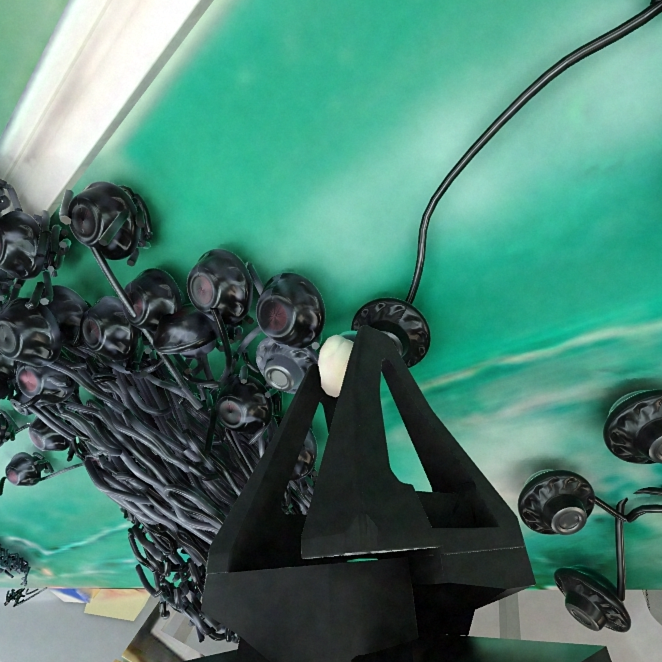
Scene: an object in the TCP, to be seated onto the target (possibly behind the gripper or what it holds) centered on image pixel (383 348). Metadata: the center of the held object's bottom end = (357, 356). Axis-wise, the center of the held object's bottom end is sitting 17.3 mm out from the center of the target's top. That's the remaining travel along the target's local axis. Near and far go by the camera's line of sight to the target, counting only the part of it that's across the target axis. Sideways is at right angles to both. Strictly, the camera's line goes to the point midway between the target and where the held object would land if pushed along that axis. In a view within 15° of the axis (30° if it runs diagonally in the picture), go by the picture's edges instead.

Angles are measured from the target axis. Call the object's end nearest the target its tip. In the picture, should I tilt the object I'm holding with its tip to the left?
Yes

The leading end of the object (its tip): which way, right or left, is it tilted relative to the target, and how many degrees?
Right, 9°

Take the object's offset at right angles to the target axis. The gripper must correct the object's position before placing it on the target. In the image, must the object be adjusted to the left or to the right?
To the right

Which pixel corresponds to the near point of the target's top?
(391, 333)

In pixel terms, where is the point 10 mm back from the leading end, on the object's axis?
(346, 368)

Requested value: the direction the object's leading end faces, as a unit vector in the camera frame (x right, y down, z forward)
[0.44, -0.41, 0.80]

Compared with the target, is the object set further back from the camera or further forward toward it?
Further forward

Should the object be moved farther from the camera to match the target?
Yes

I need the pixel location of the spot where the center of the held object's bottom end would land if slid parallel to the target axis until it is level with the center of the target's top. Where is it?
(368, 337)
